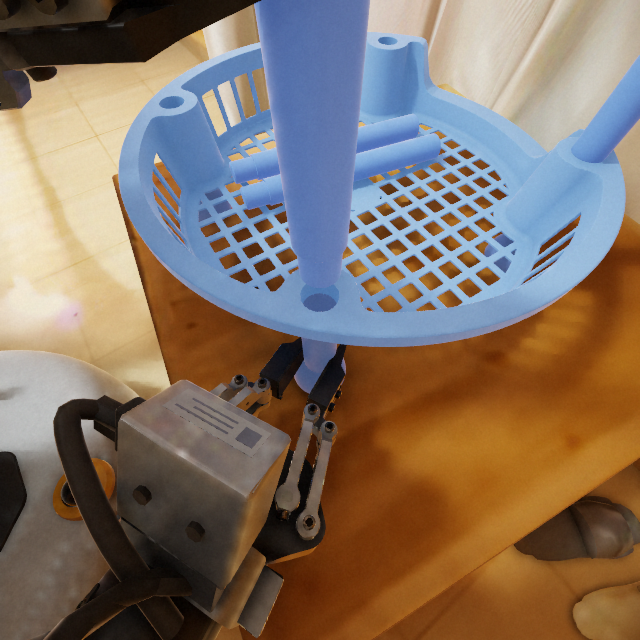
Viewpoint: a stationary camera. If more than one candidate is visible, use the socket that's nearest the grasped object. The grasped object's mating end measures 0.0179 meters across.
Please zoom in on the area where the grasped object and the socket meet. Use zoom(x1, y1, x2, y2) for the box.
zoom(170, 70, 470, 370)
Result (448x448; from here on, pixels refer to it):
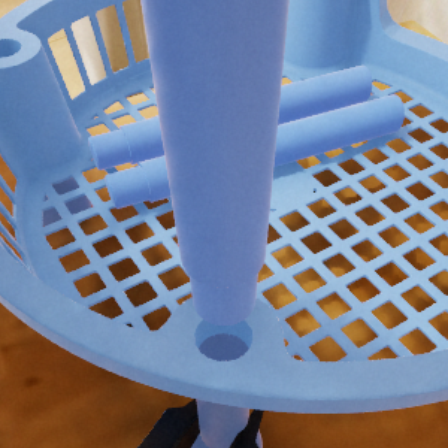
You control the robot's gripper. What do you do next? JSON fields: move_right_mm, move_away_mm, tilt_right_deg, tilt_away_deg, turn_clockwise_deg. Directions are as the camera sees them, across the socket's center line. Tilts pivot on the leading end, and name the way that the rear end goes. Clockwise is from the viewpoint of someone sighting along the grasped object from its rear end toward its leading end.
{"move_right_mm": -0.2, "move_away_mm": 0.5, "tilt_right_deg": 1, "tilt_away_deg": 3, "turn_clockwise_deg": 0}
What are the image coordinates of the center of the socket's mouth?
(223, 336)
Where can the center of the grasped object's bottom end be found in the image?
(224, 301)
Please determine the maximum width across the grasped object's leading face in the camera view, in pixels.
62
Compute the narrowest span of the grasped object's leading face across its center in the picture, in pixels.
51
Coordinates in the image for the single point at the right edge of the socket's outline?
(252, 336)
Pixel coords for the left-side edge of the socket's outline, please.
(194, 336)
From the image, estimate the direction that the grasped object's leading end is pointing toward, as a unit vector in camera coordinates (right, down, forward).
[0.02, 0.45, 0.89]
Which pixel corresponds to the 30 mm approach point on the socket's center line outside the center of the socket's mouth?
(223, 272)
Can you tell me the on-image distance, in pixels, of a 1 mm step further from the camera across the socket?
2.6
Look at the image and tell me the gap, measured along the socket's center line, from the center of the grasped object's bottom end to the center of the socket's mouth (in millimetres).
18.5
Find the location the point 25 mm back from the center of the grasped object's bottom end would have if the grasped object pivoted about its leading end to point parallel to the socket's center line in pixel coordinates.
(224, 235)
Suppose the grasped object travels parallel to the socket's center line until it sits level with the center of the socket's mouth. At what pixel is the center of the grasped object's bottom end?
(224, 337)
